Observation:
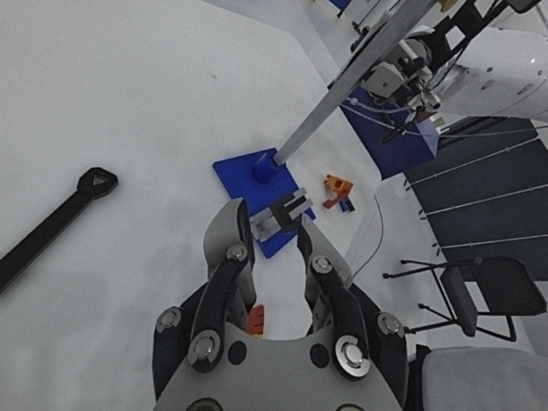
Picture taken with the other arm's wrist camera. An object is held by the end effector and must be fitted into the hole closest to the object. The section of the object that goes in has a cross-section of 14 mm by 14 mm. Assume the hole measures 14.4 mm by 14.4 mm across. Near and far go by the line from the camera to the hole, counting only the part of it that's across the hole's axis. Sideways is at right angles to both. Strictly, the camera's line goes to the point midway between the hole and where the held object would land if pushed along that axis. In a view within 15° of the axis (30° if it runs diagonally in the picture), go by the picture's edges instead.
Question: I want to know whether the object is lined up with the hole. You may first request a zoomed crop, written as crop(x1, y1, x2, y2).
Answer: crop(230, 90, 330, 190)
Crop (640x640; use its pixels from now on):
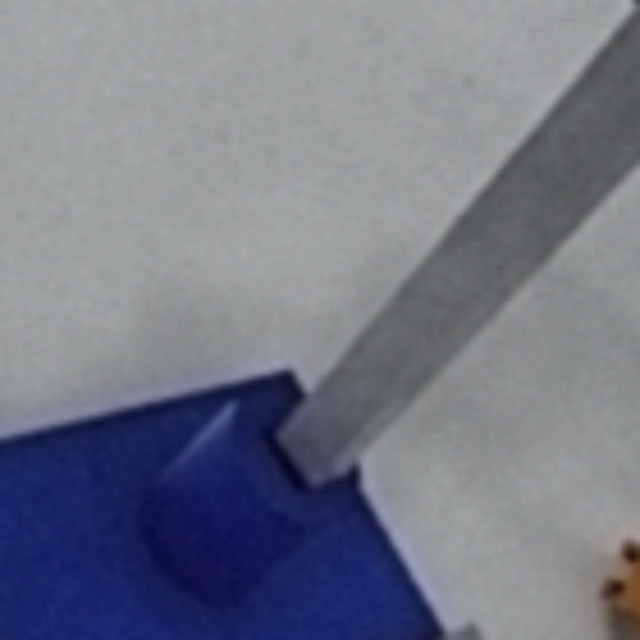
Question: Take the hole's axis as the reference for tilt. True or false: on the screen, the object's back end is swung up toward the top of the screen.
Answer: True
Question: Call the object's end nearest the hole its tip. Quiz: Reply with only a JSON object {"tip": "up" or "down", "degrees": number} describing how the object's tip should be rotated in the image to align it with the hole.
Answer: {"tip": "up", "degrees": 6}
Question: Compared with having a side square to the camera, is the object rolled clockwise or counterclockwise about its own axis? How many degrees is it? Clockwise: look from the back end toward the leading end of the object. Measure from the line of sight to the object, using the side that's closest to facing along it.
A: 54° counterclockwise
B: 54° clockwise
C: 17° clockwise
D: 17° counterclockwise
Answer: C
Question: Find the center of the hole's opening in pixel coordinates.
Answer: (300,453)
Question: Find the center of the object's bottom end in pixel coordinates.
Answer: (310,454)
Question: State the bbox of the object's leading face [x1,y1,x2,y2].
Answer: [272, 423, 347, 487]
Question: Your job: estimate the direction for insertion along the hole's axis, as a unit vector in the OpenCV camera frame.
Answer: [-0.58, 0.34, 0.74]
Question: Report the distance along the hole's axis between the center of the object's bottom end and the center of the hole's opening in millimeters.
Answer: 2.3 mm
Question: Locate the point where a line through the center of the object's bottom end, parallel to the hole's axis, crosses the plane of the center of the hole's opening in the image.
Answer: (304,460)
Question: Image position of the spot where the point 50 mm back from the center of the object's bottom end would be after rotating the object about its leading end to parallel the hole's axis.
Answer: (470,314)
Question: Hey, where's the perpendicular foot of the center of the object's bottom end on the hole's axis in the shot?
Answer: (306,447)
